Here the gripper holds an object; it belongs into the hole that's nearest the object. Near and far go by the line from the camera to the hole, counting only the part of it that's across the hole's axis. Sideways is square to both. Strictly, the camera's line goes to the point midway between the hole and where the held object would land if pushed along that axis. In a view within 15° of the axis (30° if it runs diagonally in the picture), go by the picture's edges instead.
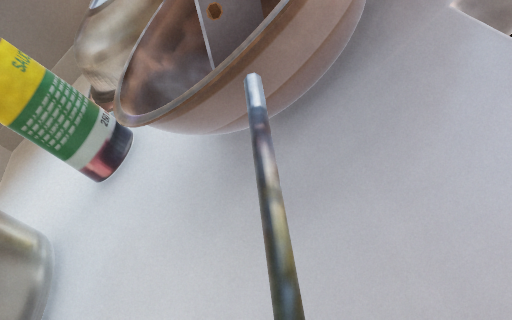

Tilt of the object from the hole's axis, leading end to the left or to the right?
right

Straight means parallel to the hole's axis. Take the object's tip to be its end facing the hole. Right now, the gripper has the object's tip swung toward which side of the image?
Right

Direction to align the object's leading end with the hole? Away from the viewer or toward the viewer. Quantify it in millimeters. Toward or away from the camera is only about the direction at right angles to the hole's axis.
3.9 mm away

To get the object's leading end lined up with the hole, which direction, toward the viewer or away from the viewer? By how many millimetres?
3.9 mm away

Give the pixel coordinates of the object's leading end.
[252, 81]

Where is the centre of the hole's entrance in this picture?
[214, 11]

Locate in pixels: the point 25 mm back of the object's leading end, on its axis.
[257, 110]

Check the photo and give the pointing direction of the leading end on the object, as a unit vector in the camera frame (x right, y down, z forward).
[-0.07, -0.55, 0.83]

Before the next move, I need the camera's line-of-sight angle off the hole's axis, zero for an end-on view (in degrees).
17

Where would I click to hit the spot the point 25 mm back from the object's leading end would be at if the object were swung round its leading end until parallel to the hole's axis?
[267, 107]

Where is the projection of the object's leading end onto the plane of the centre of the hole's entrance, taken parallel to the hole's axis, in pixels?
[210, 6]

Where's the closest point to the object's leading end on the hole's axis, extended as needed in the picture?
[258, 88]
